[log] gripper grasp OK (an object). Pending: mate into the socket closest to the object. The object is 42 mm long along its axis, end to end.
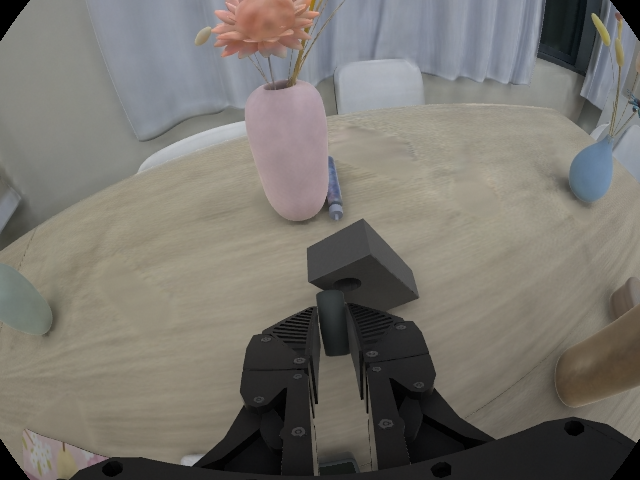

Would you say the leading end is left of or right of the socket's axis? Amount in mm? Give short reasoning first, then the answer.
Leading end at (329, 293), socket at (346, 285)
Gap along the axis ≈ 3.2 mm
Pushed straight in, it lands at (329, 288)
Its miss has a component of 18.1 px left
Scale that way ≈ 1.51 px/mm
Offset = 18.1 / 1.51 = 12.0 mm
Answer: Left, 12.0 mm

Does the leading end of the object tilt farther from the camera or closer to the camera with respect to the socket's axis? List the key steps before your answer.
Leading end at (329, 293)
30 mm back along its center line: (333, 338)
If it were straight, that would be at (333, 336)
The difference has a component of 2.7 px farther from the camera
At about 0.47 px/mm, that's 2.7 / 0.47 = 5.7 mm
Its tail end leans asin(5.7 / 30) = 11° that way, so its leading end points closer to the camera
Answer: Closer
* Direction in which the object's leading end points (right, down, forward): [-0.07, -0.88, 0.46]
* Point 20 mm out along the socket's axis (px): (350, 313)
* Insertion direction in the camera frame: [-0.06, -0.78, 0.62]
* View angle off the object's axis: 74°
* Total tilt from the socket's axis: 11°
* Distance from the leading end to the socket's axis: 12.2 mm
